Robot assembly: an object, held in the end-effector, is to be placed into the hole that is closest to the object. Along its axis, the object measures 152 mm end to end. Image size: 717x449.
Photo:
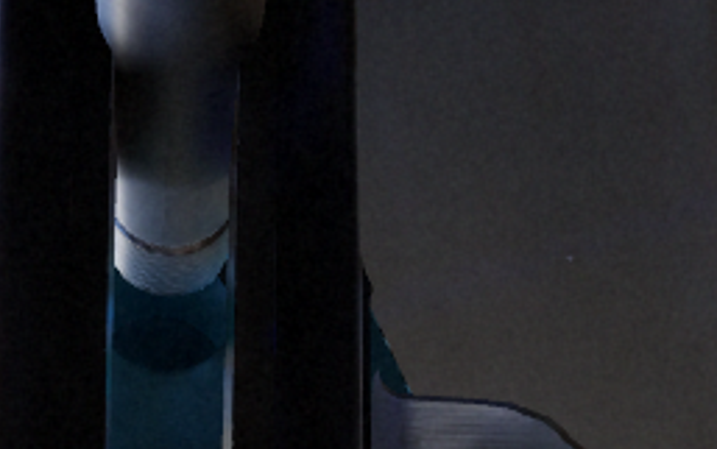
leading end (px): (168, 243)
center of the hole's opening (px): (164, 310)
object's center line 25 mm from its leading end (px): (173, 147)
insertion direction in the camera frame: [-0.02, 0.51, 0.86]
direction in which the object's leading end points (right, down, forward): [-0.02, 0.37, 0.93]
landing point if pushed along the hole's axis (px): (166, 272)
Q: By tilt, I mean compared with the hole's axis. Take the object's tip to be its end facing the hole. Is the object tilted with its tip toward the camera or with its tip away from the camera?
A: It's tilted 9° with its tip away from the camera.
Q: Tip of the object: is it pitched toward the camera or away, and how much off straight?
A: Away, 9°
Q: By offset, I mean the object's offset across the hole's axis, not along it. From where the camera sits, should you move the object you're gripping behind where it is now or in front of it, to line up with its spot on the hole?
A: In front
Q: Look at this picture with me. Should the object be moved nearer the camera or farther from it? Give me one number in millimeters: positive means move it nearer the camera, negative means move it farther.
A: +3.1 mm
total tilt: 9°
